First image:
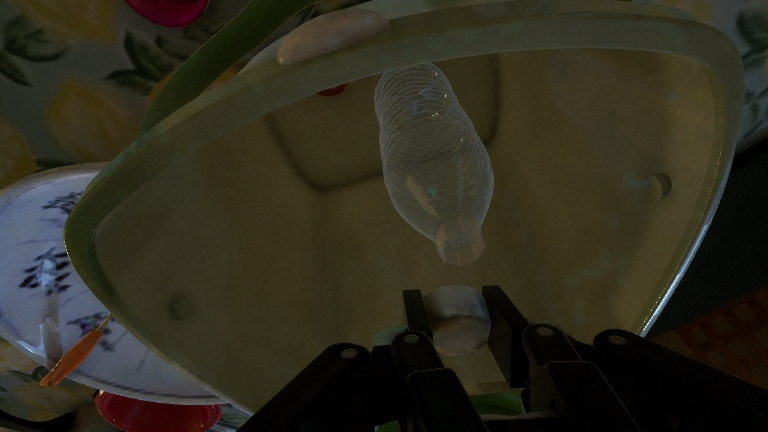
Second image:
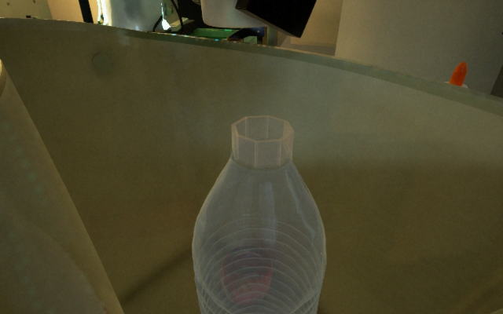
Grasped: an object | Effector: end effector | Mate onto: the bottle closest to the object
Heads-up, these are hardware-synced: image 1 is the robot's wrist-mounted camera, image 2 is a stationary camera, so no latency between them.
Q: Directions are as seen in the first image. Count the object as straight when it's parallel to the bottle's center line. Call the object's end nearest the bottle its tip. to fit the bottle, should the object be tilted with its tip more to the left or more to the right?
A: left
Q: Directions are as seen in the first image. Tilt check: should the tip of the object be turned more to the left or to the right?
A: left
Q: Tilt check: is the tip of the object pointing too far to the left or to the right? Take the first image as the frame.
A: right
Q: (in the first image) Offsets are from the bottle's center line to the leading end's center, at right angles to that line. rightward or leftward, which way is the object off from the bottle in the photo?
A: leftward
